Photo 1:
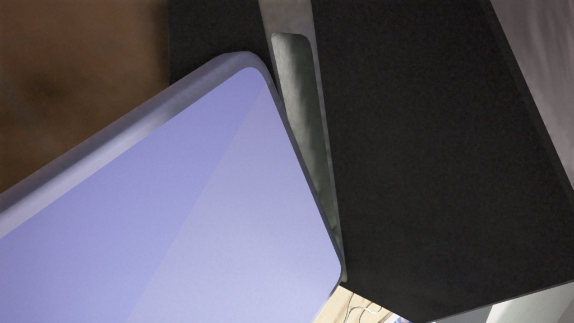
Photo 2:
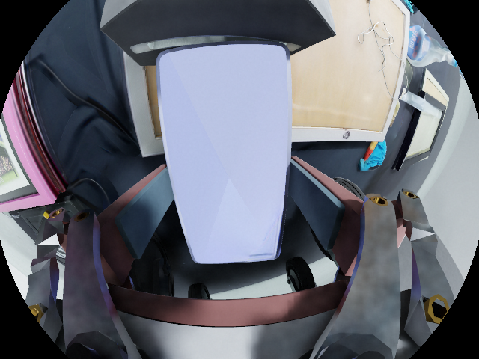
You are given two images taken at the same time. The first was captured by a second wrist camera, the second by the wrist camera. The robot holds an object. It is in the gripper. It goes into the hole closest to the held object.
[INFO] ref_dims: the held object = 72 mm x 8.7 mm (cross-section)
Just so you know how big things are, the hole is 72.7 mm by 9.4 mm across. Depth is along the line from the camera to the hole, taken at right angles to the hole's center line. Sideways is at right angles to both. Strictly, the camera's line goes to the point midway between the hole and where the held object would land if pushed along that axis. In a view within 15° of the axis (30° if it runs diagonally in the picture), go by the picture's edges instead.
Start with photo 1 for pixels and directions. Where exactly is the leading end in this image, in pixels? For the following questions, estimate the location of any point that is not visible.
[301, 176]

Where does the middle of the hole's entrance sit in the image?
[314, 175]

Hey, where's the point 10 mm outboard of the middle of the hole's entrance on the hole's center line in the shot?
[291, 201]

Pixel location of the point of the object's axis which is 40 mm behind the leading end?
[185, 300]

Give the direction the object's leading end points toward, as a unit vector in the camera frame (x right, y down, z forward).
[0.60, -0.60, 0.53]

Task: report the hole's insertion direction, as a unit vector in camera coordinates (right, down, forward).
[0.57, -0.60, 0.56]

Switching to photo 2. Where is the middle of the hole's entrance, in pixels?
[220, 39]

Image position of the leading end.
[221, 43]

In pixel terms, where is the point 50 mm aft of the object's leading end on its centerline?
[226, 131]

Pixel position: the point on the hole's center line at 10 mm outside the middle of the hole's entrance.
[220, 56]

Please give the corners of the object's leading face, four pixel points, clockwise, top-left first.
[158, 50], [286, 41], [281, 46], [164, 54]

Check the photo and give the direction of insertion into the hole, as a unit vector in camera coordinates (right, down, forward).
[-0.05, -0.93, -0.37]

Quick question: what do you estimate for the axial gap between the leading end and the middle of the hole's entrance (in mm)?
0.4 mm

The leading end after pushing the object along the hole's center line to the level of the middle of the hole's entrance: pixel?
[221, 42]

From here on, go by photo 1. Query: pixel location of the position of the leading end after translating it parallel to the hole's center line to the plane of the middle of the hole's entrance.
[302, 175]

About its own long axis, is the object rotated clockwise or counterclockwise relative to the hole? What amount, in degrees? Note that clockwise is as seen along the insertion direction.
Counterclockwise, 12°

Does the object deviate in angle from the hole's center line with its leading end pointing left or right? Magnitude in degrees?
Right, 1°

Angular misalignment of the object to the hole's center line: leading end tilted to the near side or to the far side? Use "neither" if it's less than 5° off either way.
neither

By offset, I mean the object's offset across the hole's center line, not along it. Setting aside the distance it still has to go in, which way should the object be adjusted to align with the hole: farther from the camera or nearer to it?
Nearer
